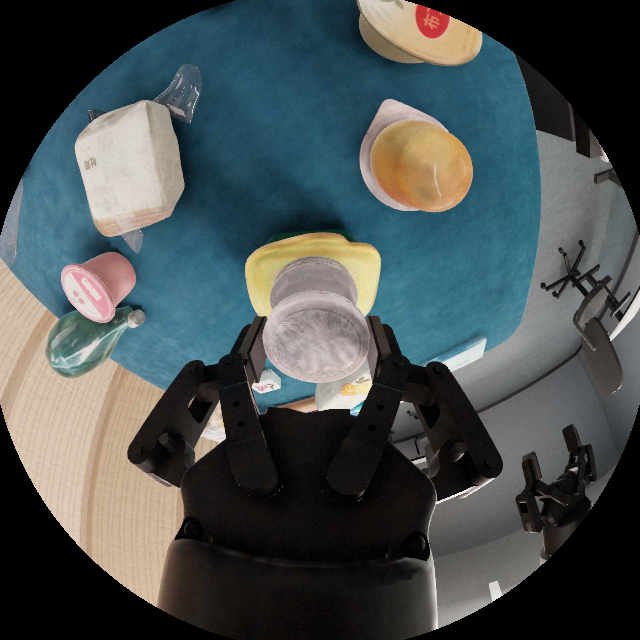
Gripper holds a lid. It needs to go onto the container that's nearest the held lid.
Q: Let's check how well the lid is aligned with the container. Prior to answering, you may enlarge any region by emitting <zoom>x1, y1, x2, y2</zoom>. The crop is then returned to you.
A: <zoom>240, 230, 390, 380</zoom>
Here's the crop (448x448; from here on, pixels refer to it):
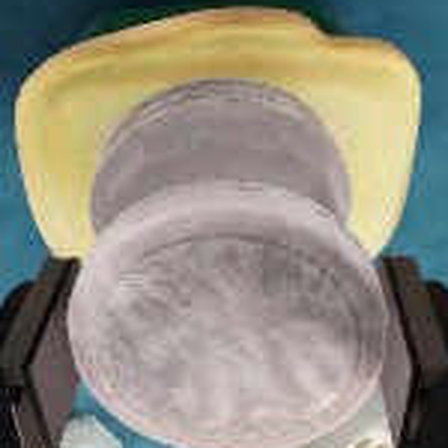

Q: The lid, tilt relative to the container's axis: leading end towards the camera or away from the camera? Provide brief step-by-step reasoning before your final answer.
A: Leading end at [229, 319]
10 mm back along its center line: [226, 351]
If it were straight, that would be at [232, 360]
The difference has a component of 7.5 px towards the camera
At about 3.05 px/mm, that's 7.5 / 3.05 = 2.5 mm
Its tail end leans asin(2.5 / 10) = 14° that way, so its leading end points away from the camera
Answer: Away

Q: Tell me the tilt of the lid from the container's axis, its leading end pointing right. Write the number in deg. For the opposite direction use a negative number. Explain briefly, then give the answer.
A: Leading end at [229, 319]
10 mm back along its center line: [226, 351]
If it were straight, that would be at [232, 360]
The difference has a component of 4.9 px left
At about 5.23 px/mm, that's 4.9 / 5.23 = 0.9 mm
Its tail end leans asin(0.9 / 10) = 5° that way, so its leading end points right
Answer: 5
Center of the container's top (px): [224, 238]
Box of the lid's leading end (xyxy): [77, 179, 382, 426]
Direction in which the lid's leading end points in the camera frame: [0.03, -0.54, 0.84]
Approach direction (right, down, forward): [-0.08, -0.73, 0.68]
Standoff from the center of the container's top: 24.5 mm
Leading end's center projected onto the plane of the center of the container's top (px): [221, 235]
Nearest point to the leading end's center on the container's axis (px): [232, 322]
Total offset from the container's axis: 1.0 mm
